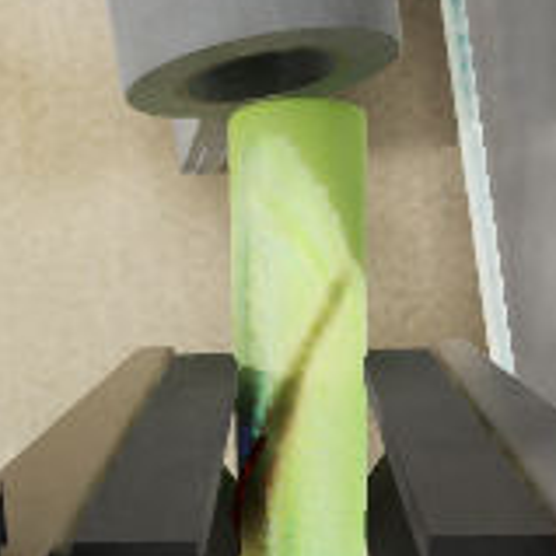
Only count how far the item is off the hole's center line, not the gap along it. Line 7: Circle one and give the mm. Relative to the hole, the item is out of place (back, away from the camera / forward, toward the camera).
Back, away from the camera, 5 mm
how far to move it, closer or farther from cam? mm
closer, 5 mm
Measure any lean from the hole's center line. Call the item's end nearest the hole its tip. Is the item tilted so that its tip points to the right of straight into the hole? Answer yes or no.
yes
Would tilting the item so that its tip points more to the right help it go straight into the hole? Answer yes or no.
no
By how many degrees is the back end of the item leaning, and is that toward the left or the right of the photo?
8°, toward the left.
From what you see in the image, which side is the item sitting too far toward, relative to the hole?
The right
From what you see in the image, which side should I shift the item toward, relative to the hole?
The left
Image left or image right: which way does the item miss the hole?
Image right
